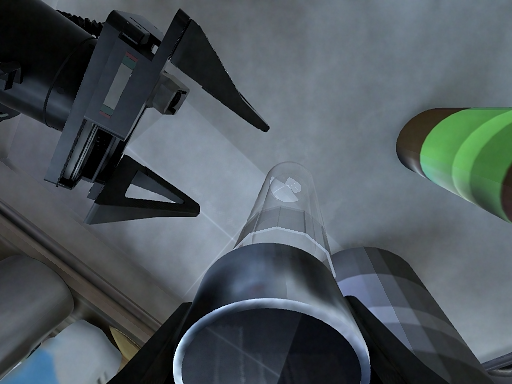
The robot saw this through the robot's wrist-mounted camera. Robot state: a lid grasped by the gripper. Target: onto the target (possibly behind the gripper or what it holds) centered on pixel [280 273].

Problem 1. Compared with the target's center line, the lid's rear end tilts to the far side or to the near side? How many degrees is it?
6° to the near side
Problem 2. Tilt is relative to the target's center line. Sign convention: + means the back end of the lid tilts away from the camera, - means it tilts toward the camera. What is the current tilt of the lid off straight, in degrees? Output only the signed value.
-6
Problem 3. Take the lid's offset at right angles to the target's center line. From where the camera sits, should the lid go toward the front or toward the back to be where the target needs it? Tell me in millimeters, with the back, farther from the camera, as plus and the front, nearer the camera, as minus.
+1 mm
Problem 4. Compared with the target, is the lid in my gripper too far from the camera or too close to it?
It's too close to the camera.
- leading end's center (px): x=268, y=306
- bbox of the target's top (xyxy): [229, 228, 334, 312]
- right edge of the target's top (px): x=334, y=283
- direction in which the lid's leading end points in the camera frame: [0.04, -0.27, 0.96]
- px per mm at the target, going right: 1.8
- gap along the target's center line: 25 mm
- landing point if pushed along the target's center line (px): x=273, y=270
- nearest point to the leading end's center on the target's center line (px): x=276, y=310
